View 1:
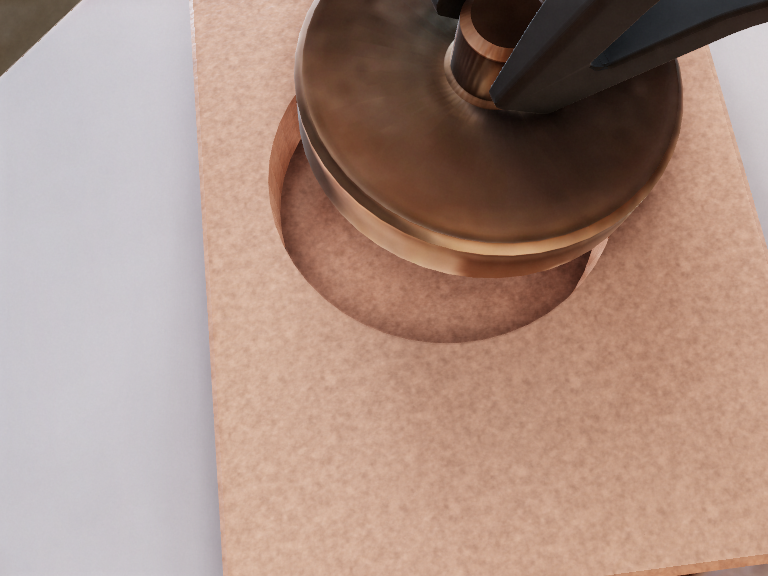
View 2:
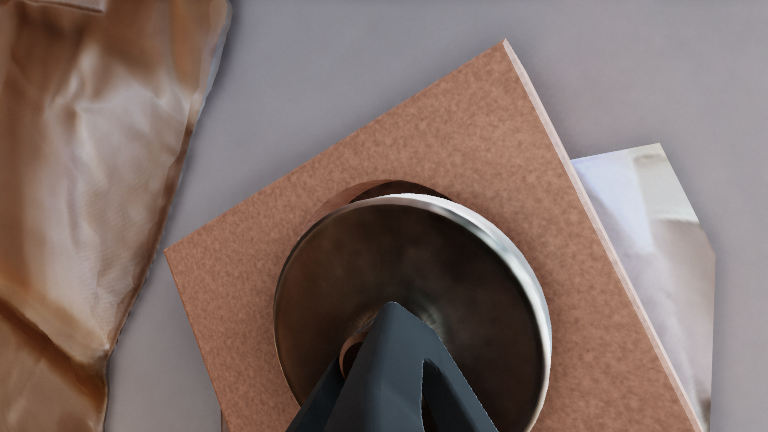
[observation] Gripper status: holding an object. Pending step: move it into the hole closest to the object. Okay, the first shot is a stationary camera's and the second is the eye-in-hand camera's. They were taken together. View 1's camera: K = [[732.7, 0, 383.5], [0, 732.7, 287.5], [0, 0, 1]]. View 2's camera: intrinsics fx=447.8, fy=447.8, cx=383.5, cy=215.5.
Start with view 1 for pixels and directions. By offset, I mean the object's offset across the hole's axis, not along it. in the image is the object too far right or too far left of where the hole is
too far right
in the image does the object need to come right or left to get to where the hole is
left
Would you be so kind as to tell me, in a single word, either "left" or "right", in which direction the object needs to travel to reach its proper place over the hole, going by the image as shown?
left
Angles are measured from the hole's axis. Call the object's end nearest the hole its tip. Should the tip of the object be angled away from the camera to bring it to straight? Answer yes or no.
yes
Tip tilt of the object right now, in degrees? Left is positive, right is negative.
+3°
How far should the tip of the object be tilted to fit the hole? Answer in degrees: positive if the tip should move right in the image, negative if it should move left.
+3°
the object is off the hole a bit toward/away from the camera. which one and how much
away, 10 mm
